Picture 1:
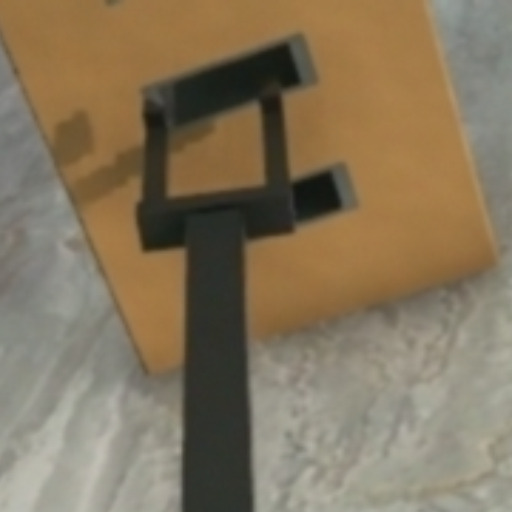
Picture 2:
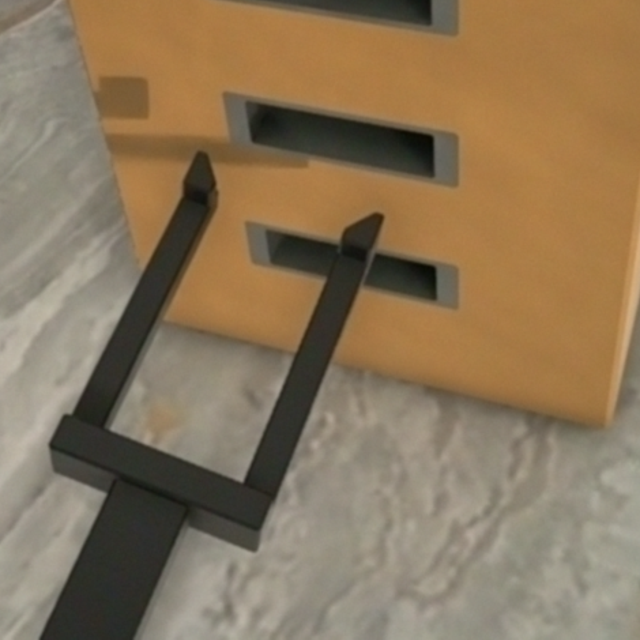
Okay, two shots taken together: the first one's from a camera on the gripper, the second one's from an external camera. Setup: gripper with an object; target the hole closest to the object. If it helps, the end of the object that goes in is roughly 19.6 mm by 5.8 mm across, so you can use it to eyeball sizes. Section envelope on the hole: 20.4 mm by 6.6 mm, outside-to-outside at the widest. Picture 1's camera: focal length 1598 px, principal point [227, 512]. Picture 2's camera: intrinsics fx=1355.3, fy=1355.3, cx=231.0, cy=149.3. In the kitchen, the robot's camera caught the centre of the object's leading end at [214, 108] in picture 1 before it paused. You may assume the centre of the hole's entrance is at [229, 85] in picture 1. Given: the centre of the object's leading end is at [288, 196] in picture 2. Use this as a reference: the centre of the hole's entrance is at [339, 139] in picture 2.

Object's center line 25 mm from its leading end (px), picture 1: [215, 190]
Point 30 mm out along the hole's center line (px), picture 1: [231, 163]
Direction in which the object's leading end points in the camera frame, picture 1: [-0.01, -0.63, 0.78]
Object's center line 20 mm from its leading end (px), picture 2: [213, 364]
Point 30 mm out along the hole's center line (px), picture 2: [236, 371]
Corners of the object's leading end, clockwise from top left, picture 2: [198, 147], [386, 213], [378, 244], [197, 180]
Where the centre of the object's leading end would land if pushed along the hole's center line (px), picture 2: [319, 130]
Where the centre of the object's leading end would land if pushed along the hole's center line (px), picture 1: [214, 85]

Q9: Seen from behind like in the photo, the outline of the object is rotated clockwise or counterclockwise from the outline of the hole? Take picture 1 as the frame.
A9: clockwise

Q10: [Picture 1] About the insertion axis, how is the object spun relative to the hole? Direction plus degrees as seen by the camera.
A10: CW 11.6°

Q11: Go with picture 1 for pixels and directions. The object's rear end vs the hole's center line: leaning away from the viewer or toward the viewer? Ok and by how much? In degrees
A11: 4.5° away

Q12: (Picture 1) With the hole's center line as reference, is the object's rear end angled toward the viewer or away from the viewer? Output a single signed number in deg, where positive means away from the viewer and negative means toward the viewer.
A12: 4.5

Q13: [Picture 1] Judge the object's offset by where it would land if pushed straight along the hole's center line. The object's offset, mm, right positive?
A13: -2 mm
